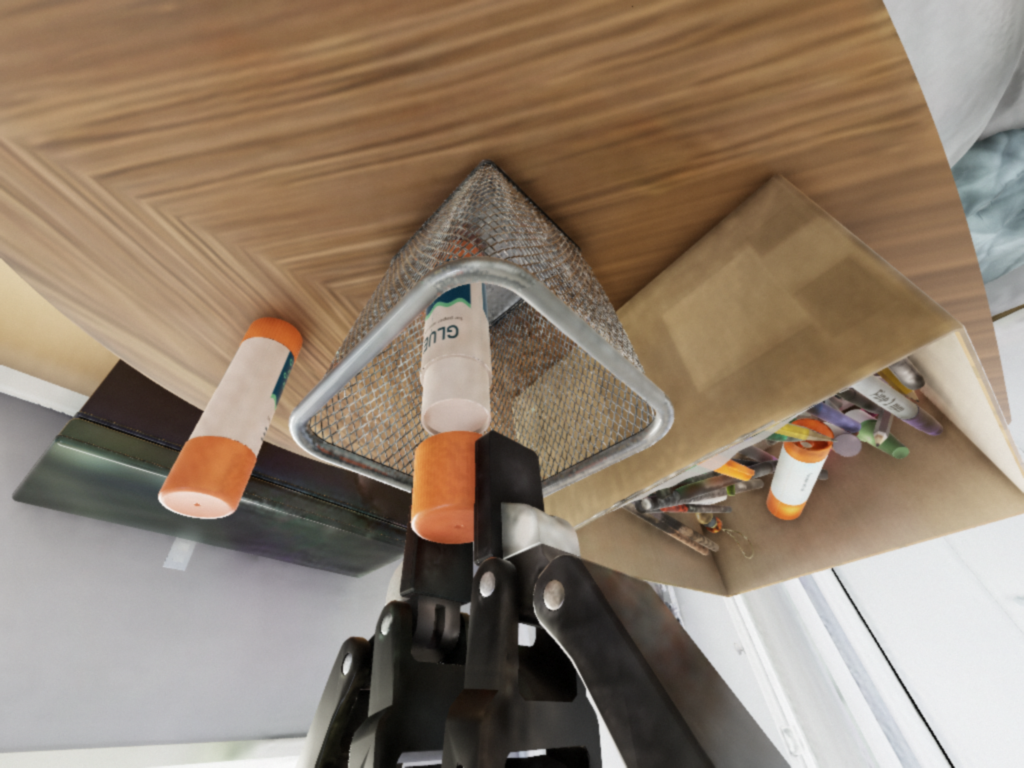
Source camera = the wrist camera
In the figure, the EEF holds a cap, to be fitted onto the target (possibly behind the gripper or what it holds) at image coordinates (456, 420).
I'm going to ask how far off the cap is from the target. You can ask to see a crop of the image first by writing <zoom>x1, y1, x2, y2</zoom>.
<zoom>330, 350, 530, 550</zoom>
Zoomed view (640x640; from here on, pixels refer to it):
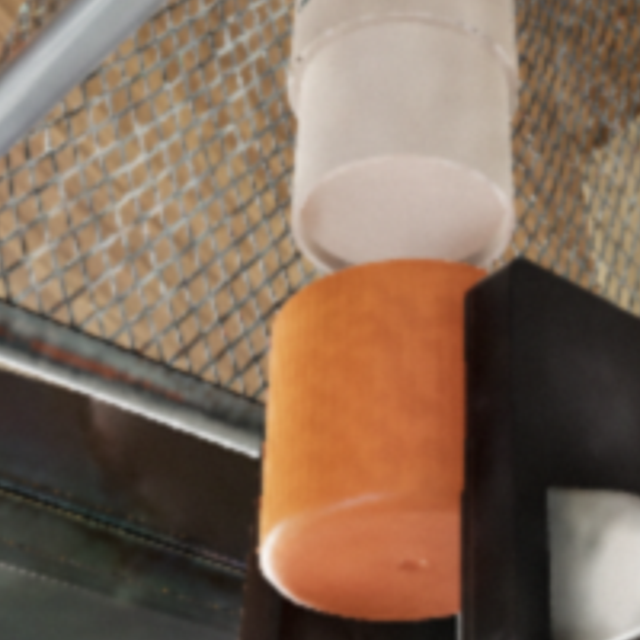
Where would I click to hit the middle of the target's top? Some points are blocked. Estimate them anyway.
(403, 227)
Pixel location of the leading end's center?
(410, 335)
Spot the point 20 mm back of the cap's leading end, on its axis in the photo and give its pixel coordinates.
(411, 520)
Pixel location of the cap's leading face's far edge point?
(408, 403)
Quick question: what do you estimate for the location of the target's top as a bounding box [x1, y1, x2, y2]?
[290, 154, 513, 290]
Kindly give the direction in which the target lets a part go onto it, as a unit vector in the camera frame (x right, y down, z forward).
[-0.08, -0.74, 0.67]
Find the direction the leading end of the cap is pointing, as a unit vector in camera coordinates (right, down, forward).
[-0.09, -0.74, 0.66]
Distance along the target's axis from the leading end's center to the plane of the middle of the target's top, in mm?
12.3 mm
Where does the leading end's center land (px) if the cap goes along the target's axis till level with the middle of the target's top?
(411, 239)
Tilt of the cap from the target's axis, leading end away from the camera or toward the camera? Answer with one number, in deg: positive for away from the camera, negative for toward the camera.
-1
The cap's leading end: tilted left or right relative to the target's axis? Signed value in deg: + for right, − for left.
-1
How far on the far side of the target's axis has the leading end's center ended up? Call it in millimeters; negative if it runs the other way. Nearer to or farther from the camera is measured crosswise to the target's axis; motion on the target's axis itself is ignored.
2.2
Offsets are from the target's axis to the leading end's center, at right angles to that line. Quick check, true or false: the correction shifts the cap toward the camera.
True
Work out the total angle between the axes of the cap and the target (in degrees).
1°
